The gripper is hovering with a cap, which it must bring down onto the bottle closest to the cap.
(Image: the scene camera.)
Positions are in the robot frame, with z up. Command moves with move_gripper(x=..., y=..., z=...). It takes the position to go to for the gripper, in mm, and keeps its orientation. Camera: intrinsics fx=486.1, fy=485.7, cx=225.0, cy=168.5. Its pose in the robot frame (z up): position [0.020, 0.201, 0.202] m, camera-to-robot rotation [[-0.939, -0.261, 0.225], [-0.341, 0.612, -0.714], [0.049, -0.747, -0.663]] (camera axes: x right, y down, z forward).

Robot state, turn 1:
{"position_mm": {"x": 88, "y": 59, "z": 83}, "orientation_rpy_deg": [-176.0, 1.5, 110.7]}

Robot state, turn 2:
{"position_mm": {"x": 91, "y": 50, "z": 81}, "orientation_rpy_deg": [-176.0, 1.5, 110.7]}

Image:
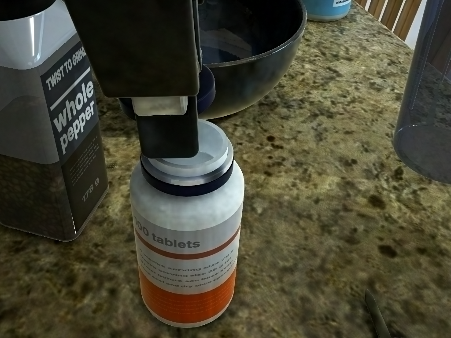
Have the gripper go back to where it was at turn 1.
move_gripper(x=88, y=59, z=83)
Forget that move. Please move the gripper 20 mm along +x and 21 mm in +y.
move_gripper(x=111, y=71, z=81)
